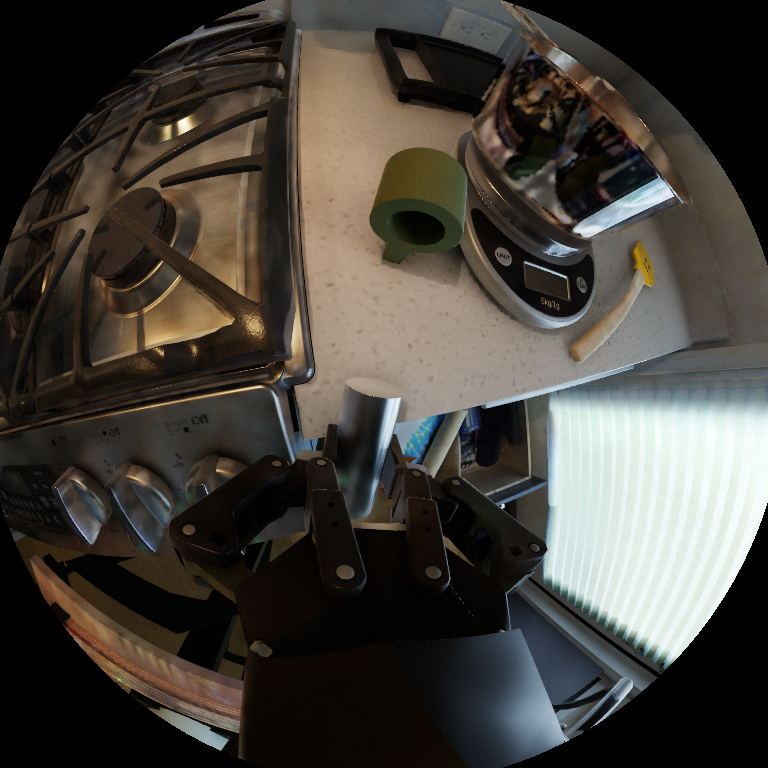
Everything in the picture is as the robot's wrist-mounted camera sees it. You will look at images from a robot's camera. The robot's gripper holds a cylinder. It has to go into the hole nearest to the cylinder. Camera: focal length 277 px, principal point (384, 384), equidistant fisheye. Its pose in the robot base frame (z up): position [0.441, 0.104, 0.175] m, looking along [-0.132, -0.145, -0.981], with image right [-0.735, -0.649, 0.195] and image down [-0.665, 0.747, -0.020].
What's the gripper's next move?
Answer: Swing the cylinder's tail end 2° to the right and 19° nearer to the camera, pivoting on its leading end. Move the cylinder 5.2 mm to the right and 14.6 mm nearer to the camera. Then guide it straight in.
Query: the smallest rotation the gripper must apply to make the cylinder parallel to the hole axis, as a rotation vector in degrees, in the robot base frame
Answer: [16, 9, -1]
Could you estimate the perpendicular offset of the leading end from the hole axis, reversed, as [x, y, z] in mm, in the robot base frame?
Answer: [-2.2, -1.3, 15.3]
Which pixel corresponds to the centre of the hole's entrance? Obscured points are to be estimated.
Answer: (415, 229)
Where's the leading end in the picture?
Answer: (374, 386)
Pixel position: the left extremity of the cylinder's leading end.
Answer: (346, 380)
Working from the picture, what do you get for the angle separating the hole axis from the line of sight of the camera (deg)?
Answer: 54
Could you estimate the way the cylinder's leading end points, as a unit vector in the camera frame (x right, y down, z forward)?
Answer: [0.22, -0.94, -0.26]
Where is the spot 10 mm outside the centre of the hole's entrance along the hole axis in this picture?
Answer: (413, 243)
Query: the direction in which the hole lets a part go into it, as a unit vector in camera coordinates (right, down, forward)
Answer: [0.19, -0.98, 0.06]
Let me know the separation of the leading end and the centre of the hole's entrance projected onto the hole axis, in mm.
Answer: 88.3
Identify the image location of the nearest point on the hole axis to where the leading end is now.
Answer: (385, 387)
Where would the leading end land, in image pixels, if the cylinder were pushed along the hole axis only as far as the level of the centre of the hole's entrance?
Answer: (404, 241)
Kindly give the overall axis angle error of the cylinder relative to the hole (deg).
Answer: 19
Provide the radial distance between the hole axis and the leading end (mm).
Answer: 15.5
